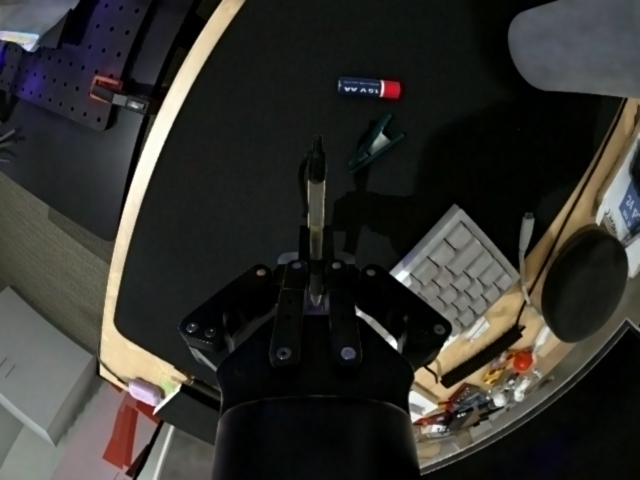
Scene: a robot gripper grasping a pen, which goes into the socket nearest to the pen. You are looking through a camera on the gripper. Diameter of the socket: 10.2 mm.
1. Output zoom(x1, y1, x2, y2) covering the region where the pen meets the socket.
zoom(270, 260, 370, 360)
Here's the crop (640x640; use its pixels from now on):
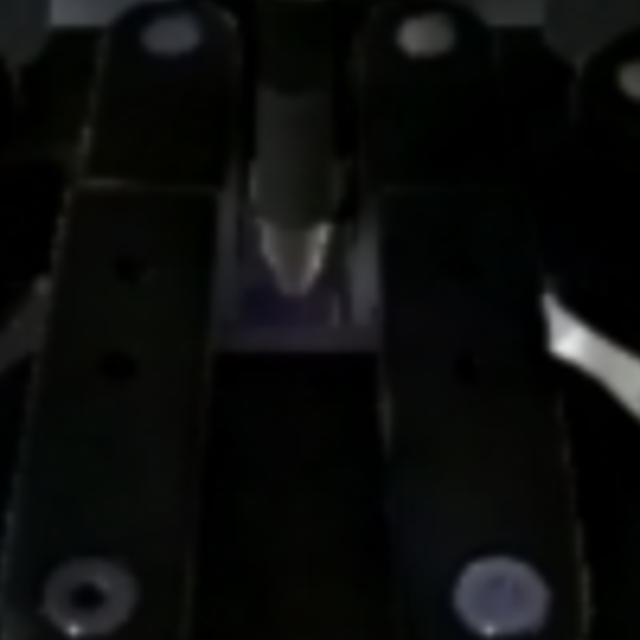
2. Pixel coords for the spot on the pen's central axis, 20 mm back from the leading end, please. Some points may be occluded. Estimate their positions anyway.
x=293, y=185
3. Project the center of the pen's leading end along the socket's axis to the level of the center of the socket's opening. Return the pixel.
x=294, y=294
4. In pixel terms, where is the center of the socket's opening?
x=268, y=306
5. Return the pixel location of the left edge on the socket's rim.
x=229, y=306
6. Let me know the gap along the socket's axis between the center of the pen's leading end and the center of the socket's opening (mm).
1.5
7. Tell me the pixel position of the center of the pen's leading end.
x=294, y=285
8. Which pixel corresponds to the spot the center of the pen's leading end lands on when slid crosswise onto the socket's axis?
x=268, y=298
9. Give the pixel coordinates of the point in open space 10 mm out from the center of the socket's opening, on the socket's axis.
x=268, y=246
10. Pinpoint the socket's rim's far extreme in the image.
x=269, y=283
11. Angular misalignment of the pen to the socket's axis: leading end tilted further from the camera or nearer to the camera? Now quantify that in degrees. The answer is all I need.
13° further
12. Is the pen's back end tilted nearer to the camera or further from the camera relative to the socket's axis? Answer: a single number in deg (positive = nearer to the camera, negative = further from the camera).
13
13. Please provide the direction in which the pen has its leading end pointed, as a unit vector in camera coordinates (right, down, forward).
[-0.01, 0.79, 0.62]
